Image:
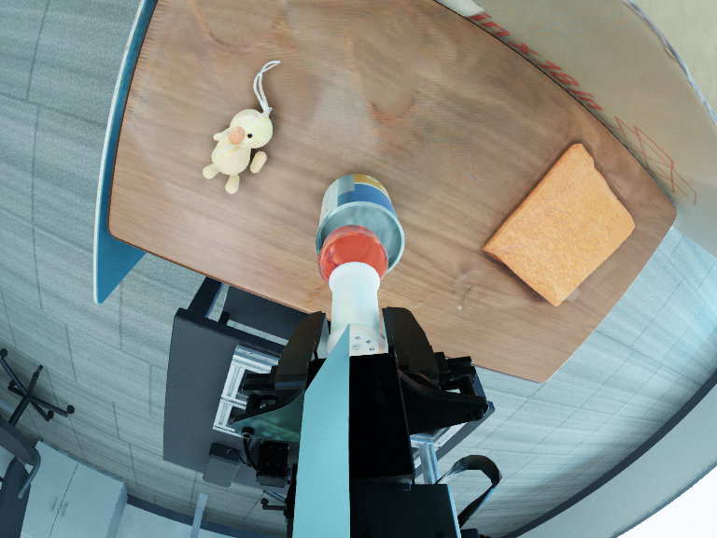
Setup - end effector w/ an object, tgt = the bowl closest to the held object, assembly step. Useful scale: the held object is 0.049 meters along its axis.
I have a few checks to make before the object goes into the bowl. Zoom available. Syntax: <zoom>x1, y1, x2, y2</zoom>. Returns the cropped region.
<zoom>240, 150, 480, 390</zoom>
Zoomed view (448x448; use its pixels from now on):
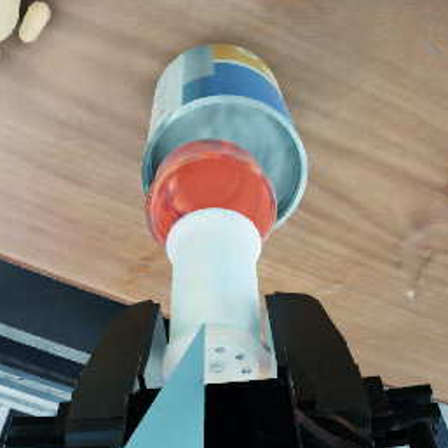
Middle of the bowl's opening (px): (211, 213)
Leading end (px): (213, 244)
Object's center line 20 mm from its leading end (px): (214, 290)
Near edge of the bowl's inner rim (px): (208, 158)
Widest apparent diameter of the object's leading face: 94 px
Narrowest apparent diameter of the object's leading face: 71 px
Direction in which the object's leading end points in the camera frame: [-0.02, -0.63, 0.78]
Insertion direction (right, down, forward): [-0.04, -0.51, 0.86]
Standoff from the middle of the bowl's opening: 30 mm
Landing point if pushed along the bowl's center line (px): (211, 199)
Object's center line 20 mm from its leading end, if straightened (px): (215, 282)
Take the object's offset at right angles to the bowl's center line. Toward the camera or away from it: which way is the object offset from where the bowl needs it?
Toward
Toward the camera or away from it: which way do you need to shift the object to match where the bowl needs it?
Away
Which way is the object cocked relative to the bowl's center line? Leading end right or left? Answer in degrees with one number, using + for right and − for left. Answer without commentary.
1.3
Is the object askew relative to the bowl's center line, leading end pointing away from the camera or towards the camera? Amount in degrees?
8.4° towards
